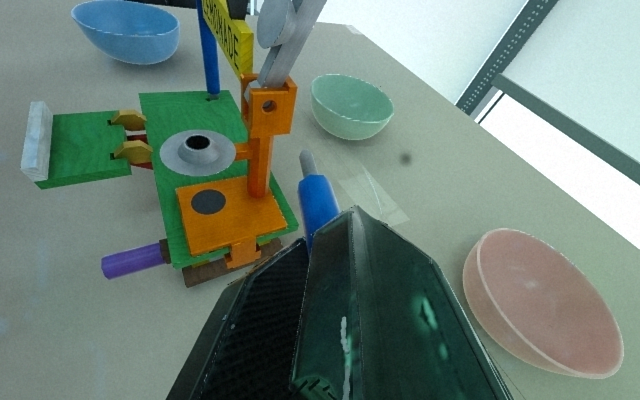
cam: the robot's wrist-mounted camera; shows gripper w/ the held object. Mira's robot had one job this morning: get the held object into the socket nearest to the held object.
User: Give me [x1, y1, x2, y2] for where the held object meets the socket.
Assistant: [220, 80, 370, 230]
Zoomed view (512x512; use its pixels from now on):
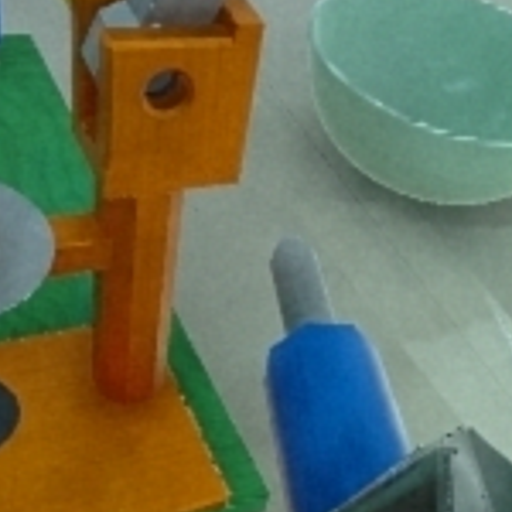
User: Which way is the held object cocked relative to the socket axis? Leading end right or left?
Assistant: Right
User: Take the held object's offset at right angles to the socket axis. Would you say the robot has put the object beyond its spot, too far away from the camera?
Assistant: Yes
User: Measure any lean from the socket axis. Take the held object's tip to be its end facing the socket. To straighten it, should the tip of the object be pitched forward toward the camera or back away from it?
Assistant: The tip should be pitched forward toward the camera.
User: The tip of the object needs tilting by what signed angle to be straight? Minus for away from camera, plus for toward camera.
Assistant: +19°
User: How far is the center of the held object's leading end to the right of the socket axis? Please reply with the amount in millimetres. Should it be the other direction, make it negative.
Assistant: 3.2
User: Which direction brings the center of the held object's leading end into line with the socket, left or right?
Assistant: Left
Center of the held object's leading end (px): (289, 246)
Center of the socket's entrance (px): (167, 93)
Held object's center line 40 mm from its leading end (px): (347, 470)
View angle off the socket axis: 39 degrees
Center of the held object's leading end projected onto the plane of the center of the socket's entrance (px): (193, 93)
